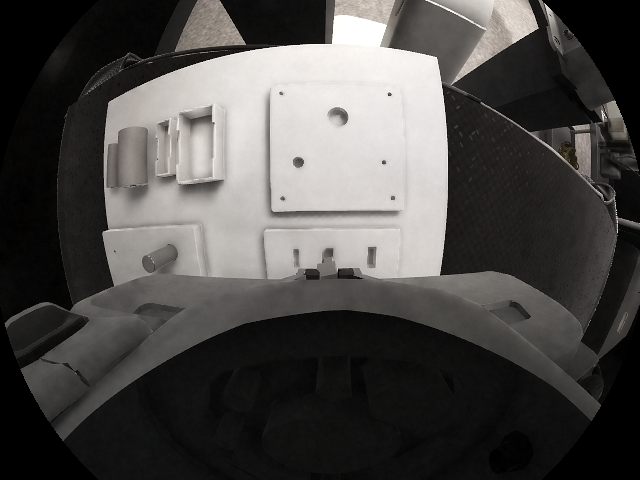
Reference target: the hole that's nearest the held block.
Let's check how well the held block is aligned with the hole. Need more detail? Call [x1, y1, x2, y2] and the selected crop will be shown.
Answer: [290, 210, 390, 310]
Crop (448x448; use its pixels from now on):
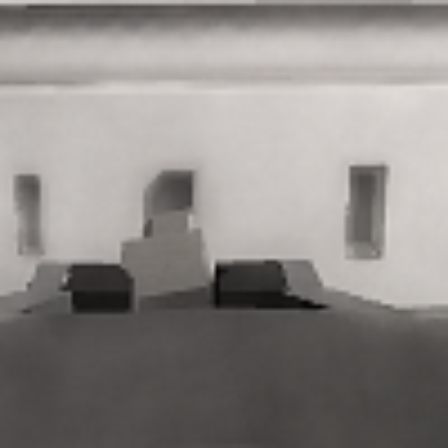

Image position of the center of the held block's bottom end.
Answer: (174, 255)

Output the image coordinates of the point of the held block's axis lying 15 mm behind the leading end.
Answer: (175, 308)

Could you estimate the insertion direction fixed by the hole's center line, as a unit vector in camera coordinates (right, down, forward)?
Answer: [0.01, -0.23, 0.97]

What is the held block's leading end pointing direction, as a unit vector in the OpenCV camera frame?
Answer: [0.02, -0.44, 0.90]

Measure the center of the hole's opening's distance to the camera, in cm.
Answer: 19.0 cm

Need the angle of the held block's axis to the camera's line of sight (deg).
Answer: 33 degrees

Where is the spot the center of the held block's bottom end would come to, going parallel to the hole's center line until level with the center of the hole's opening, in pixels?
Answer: (171, 209)

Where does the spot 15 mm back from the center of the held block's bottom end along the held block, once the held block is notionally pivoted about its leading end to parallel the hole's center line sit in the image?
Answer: (177, 290)

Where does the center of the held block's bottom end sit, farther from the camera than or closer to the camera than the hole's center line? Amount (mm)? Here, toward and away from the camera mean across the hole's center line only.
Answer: closer, 1.9 mm

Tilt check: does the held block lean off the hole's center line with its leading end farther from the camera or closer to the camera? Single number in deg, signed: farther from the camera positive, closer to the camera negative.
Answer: -12

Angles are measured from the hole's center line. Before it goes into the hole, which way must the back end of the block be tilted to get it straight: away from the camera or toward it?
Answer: The back end must be tilted 12° toward the camera.
